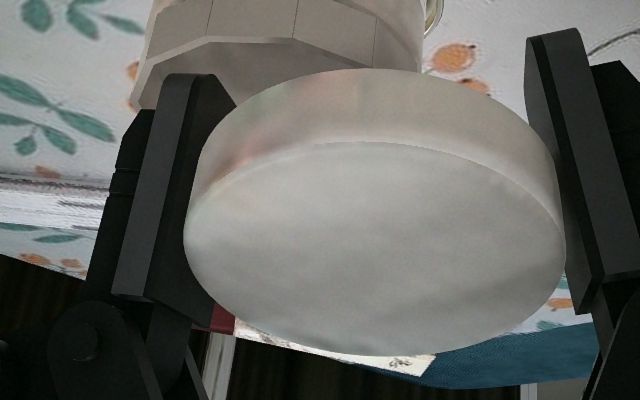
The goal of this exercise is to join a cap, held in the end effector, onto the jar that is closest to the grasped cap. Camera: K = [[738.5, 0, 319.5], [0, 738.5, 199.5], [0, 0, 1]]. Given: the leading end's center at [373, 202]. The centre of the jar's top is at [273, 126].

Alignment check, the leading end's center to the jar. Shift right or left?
Left
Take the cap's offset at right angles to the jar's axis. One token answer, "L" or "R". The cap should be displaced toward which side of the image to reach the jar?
L
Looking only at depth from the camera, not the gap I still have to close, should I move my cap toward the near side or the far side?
Toward the far side.
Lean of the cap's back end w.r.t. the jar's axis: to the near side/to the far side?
Near side
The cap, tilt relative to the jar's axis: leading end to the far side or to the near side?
Far side
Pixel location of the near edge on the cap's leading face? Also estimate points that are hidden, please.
[402, 68]
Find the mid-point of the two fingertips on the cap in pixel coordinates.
[370, 87]
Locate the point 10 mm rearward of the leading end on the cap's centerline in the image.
[370, 255]
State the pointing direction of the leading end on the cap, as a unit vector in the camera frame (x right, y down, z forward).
[0.09, -0.78, 0.62]
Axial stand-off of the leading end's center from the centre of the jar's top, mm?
14.9 mm
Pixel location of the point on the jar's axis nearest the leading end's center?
[261, 204]
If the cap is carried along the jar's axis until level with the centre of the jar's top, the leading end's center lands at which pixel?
[380, 121]
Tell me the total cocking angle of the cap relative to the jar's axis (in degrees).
12.6°
